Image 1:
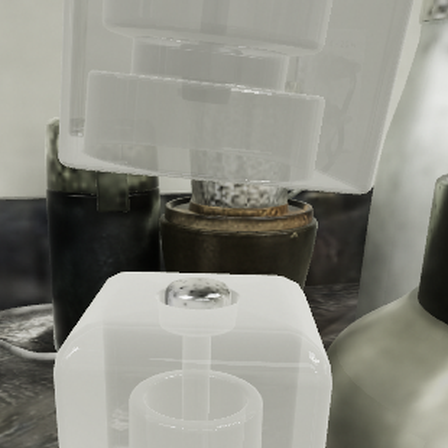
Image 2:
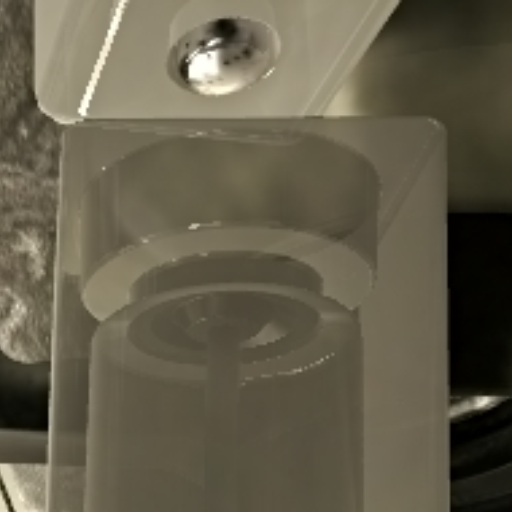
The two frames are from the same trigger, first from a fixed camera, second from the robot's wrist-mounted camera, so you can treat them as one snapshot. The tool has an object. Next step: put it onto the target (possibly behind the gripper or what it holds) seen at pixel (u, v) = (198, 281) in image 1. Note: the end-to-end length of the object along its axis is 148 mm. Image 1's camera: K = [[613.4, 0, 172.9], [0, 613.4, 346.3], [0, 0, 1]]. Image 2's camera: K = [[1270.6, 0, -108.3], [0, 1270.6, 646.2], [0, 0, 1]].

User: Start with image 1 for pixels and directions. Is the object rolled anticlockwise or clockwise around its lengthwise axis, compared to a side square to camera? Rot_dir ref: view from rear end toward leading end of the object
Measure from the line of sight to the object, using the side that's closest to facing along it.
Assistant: Anticlockwise
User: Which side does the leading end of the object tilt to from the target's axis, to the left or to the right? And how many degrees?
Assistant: 6° left
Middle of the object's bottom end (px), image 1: (197, 161)
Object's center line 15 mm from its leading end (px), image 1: (208, 69)
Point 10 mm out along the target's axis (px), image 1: (199, 229)
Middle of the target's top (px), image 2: (223, 75)
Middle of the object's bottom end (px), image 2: (225, 207)
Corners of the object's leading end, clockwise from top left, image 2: (62, 114), (453, 111), (354, 280), (54, 278)
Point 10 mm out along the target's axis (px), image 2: (226, 134)
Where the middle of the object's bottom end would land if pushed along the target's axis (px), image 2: (219, 72)
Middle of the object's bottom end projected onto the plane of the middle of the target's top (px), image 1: (195, 282)
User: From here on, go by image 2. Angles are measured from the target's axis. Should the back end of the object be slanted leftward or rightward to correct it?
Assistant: It should be slanted rightward.
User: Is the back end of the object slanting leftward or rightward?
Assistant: It slants leftward.
